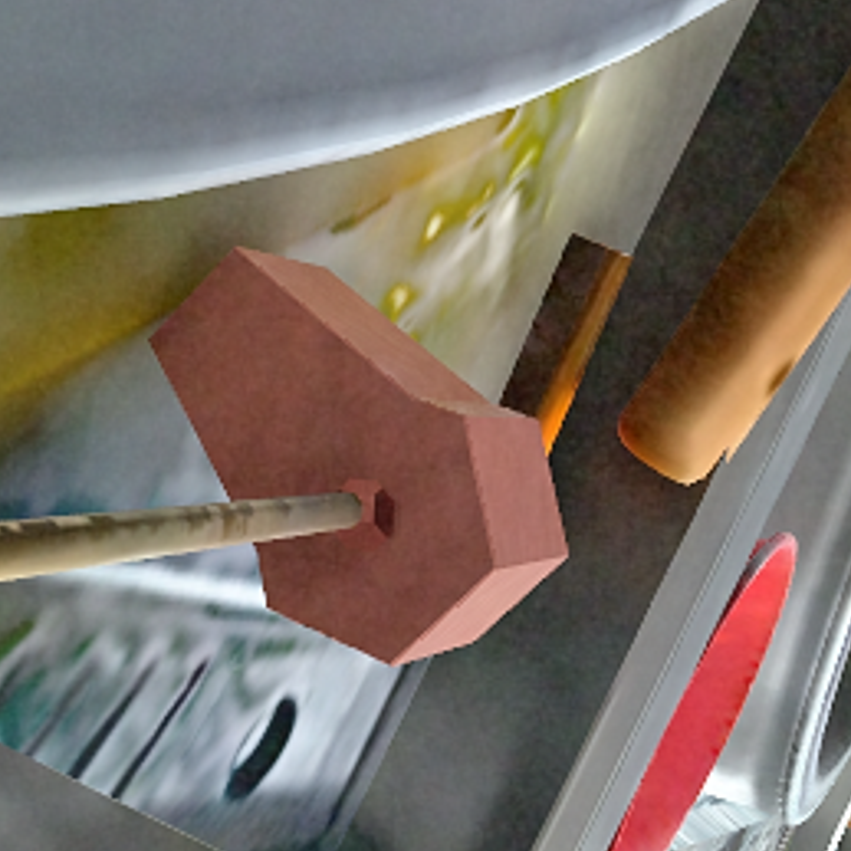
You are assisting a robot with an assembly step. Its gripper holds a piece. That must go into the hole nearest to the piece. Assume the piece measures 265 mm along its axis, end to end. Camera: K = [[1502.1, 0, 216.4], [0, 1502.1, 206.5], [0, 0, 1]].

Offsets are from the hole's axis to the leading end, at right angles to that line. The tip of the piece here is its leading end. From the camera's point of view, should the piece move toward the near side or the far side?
Toward the near side.
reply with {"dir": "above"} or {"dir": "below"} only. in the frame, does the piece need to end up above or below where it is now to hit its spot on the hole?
{"dir": "below"}
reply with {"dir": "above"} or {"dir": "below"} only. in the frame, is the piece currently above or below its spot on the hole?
{"dir": "above"}
